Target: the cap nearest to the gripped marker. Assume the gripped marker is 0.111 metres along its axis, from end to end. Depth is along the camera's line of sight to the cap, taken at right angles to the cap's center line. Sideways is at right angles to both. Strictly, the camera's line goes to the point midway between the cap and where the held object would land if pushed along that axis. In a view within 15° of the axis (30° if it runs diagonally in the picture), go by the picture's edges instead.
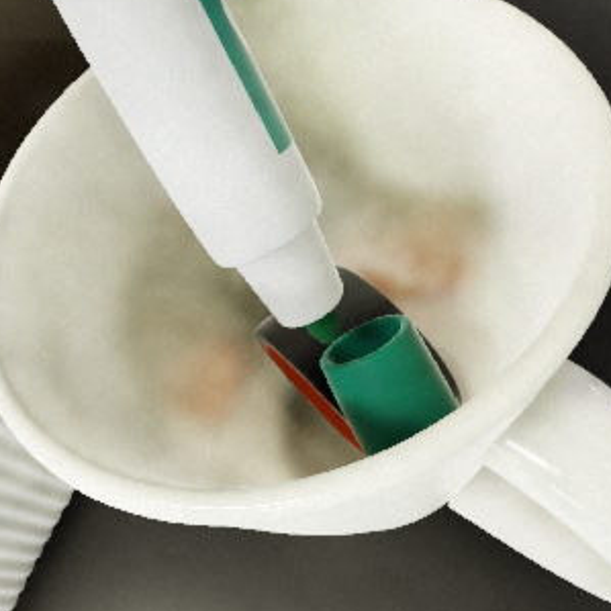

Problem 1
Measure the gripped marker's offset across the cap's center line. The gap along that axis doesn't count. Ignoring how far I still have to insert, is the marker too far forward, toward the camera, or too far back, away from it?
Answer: It's too far forward.

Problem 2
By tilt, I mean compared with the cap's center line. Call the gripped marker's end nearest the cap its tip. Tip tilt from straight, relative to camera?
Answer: 12° away from the camera.

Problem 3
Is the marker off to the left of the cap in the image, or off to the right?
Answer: It's off to the left.

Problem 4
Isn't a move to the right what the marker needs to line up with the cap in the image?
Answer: Yes

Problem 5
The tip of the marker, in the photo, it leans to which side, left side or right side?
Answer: right
